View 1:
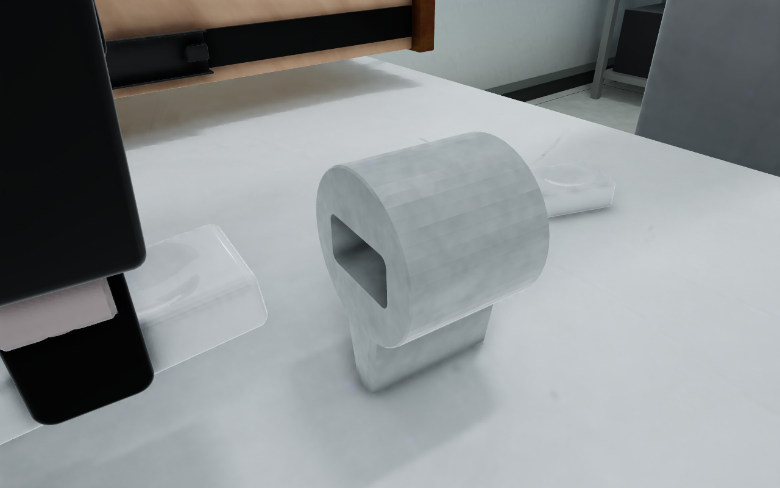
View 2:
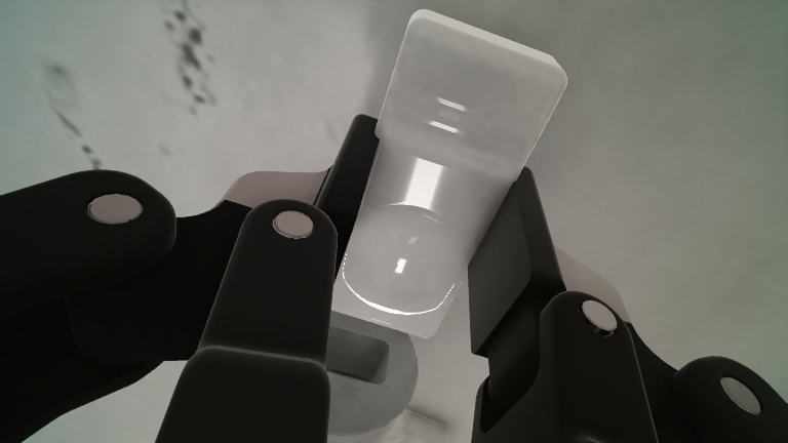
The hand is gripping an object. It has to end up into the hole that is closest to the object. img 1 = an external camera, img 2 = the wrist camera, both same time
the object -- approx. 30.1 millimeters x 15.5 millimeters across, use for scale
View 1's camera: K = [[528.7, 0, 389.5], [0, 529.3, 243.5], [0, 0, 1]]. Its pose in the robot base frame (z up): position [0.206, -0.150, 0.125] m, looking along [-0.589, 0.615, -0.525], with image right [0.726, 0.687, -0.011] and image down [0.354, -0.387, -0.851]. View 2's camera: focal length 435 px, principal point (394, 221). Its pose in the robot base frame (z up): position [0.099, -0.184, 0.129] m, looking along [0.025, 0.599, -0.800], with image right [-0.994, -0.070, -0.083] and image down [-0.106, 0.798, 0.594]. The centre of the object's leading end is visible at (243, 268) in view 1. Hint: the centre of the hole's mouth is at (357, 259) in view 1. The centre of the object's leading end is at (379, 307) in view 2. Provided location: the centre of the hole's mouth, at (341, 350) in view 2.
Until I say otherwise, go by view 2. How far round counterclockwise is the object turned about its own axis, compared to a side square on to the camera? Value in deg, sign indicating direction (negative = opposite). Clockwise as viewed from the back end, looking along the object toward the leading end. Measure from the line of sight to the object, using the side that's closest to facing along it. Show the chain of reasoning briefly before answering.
Across its leading end, its midline runs from (326, 291) to (431, 323)
Square to the camera, that would run from (328, 286) to (430, 329)
So it's rolled about 8° counterclockwise
Answer: +8
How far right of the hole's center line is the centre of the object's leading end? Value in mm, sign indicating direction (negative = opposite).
+5.0
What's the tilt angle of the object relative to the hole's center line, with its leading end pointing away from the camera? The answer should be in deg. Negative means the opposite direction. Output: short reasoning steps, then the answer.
Leading end at (379, 307)
50 mm back along its center line: (449, 139)
If it were straight, that would be at (453, 148)
The difference has a component of 7.7 px away from the camera
At about 2.04 px/mm, that's 7.7 / 2.04 = 3.8 mm
Its back end leans asin(3.8 / 50) = 4° that way, so its leading end points toward the camera
Answer: -4
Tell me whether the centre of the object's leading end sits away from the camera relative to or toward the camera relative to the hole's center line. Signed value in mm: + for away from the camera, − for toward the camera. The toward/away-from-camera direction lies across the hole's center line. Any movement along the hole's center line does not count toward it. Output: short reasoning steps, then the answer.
View 2: leading end at (379, 307), hole at (341, 350)
View 1: leading end at (243, 268), hole at (357, 259)
Let g be the gap along the axis, d the offset away from view 2's camera, and s the offset to the right in view 2
s ≈ 5.0 mm
In view 2 it looks 13.7 mm out along the axis: 0.59 g + 0.81 d - 0.02 s = 13.7
In view 1 it looks 27.5 mm out along the axis: 0.92 g + 0.28 d + 0.26 s = 27.5
Solving: g = 29.9 mm, d = -4.8 mm
Answer: -4.8
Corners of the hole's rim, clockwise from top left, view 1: (329, 210), (386, 260), (387, 312), (333, 258)
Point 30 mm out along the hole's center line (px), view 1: (252, 295)
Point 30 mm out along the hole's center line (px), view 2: (367, 288)
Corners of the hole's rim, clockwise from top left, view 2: (299, 317), (390, 342), (385, 386), (285, 360)
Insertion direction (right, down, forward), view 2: [-0.31, 0.75, 0.59]
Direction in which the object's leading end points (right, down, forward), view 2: [-0.31, 0.80, 0.52]
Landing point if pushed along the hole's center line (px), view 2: (350, 369)
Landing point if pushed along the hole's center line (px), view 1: (349, 235)
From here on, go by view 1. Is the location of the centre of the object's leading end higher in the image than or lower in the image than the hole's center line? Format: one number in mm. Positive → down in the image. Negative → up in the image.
-6.9
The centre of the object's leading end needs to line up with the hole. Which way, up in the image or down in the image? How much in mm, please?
Down, 6.9 mm
